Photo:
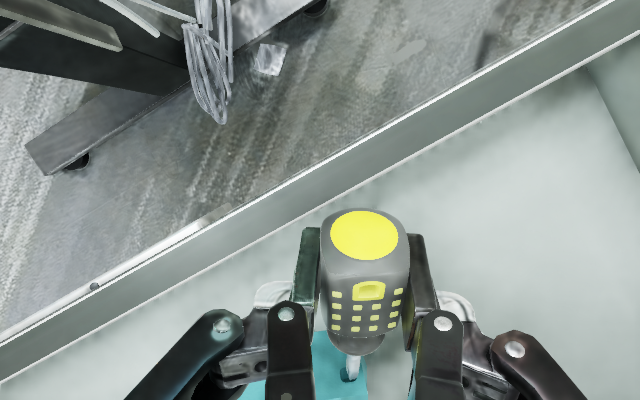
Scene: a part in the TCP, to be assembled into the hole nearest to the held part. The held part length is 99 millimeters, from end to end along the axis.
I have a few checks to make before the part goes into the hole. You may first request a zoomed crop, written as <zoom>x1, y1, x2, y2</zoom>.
<zoom>300, 300, 400, 400</zoom>
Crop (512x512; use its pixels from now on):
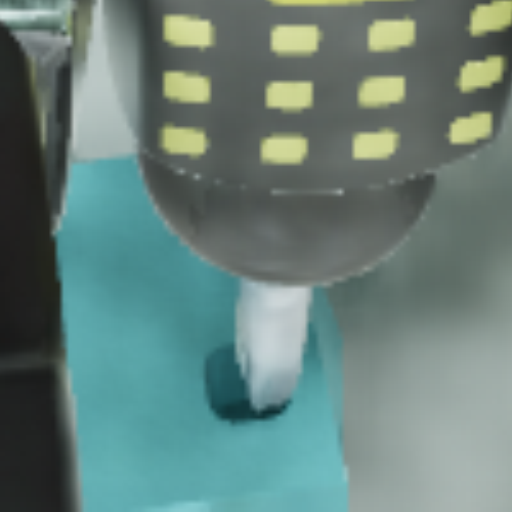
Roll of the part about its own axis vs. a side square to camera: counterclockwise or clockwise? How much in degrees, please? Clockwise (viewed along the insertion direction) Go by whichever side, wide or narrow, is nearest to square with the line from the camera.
21 deg counterclockwise
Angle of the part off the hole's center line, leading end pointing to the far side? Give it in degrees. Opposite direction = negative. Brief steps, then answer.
Leading end at (265, 397)
50 mm back along its center line: (292, 85)
If it were straight, that would be at (257, 75)
The difference has a component of 10.1 px to the near side
At about 11.1 px/mm, that's 10.1 / 11.1 = 0.9 mm
Its tail end leans asin(0.9 / 50) = 1° that way, so its leading end points to the far side
Answer: 1
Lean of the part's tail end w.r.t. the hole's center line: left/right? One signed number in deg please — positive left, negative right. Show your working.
Leading end at (265, 397)
50 mm back along its center line: (292, 85)
If it were straight, that would be at (257, 75)
The difference has a component of 34.5 px right
At about 13.09 px/mm, that's 34.5 / 13.09 = 2.6 mm
Its tail end leans asin(2.6 / 50) = 3° that way, so its leading end points left
Answer: -3
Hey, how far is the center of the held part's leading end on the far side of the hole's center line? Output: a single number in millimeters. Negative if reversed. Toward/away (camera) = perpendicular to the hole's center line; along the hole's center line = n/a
-2.5
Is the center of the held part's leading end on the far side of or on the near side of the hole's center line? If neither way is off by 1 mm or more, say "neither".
Near side
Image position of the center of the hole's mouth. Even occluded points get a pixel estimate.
(247, 381)
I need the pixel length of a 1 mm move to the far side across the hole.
10.3
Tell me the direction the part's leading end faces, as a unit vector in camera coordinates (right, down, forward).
[0.00, 0.73, 0.68]
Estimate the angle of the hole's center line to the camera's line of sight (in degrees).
28
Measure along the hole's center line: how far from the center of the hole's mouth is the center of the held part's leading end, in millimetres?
1.9 mm
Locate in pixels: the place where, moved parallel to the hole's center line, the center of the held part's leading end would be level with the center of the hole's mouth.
(265, 407)
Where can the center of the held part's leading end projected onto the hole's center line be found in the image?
(246, 371)
